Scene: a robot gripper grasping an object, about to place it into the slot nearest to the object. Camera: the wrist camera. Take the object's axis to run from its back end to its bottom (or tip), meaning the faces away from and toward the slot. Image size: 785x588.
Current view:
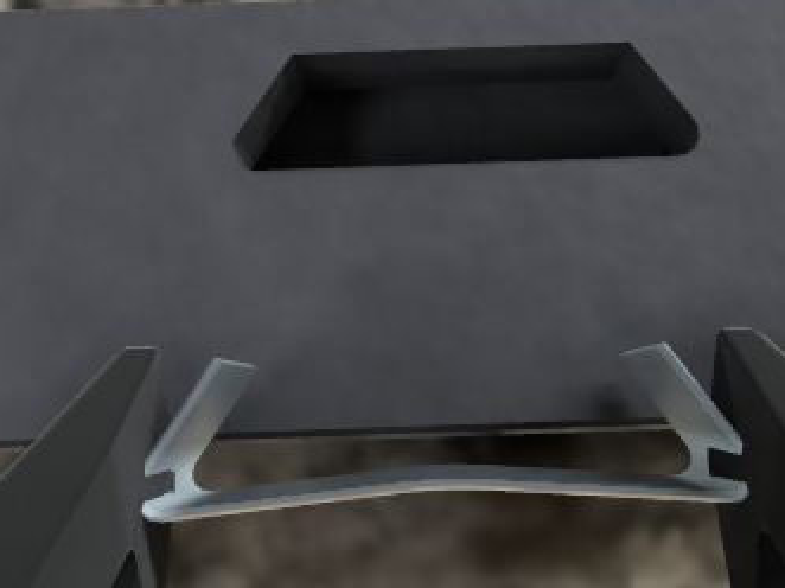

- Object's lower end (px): (440, 424)
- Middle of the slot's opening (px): (463, 104)
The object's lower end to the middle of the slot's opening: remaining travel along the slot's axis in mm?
Unclear when looking along the axis: about 0 to 9 mm. A look from the side would settle it.
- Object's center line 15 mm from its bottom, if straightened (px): (440, 417)
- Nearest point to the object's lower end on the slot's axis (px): (464, 97)
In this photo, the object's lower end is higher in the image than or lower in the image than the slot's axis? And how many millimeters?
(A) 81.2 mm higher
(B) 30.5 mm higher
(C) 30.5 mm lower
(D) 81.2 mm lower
C
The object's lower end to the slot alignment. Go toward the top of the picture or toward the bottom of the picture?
Up
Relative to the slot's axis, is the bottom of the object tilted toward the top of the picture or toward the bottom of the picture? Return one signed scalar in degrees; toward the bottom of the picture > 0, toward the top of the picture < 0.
-3
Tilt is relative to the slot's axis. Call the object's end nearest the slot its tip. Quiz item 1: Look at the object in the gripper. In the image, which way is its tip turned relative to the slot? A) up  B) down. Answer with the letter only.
A
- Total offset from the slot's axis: 30.6 mm
